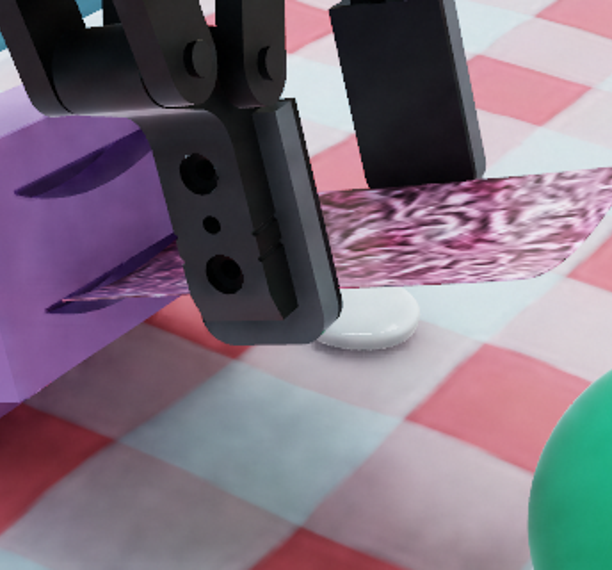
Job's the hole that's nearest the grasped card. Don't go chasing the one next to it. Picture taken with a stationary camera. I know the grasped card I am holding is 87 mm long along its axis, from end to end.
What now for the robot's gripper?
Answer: Shift the grasped card 0.2 cm down in the image and 0.1 cm away from the camera. Then slide it straight in.
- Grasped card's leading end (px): (144, 255)
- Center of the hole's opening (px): (143, 268)
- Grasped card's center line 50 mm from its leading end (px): (388, 239)
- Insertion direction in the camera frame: [-0.88, 0.04, 0.47]
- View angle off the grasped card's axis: 55°
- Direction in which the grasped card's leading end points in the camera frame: [-0.89, 0.05, 0.46]
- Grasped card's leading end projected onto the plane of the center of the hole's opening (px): (138, 256)
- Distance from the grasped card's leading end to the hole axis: 0.3 cm
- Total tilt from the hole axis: 1°
